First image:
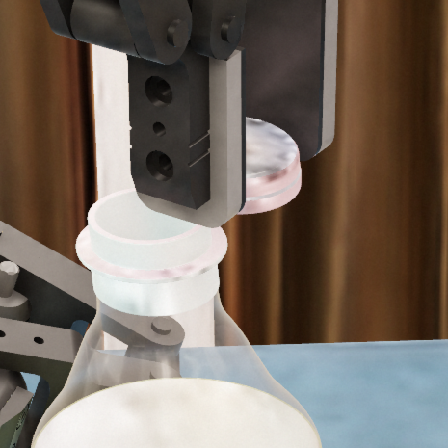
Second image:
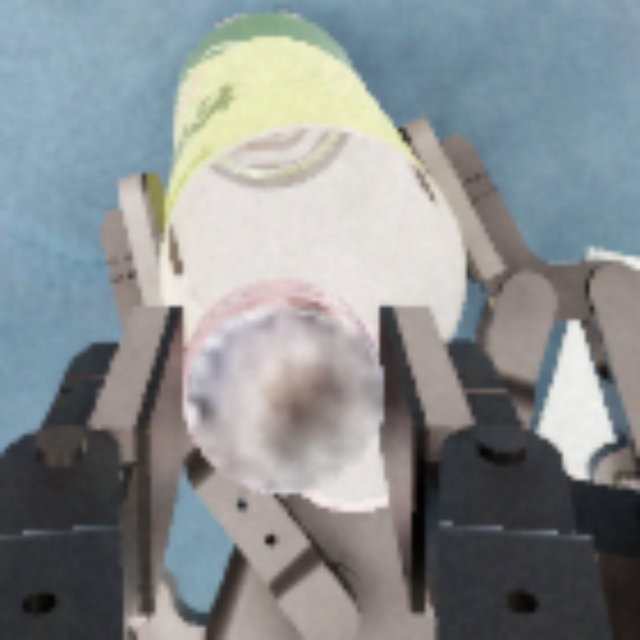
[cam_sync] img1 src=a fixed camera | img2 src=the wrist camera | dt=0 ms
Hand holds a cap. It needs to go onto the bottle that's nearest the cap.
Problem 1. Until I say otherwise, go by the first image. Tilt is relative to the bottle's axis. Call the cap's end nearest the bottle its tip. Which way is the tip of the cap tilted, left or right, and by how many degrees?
Left, 4 degrees
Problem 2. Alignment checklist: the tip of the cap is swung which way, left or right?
left
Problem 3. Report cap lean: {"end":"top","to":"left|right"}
{"end":"top","to":"right"}
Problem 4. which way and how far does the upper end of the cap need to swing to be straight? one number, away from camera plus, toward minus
+2°
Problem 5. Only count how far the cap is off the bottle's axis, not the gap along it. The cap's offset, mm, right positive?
17.0 mm
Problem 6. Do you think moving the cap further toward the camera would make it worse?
No
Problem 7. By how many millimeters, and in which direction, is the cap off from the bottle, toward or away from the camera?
1.9 mm away from the camera
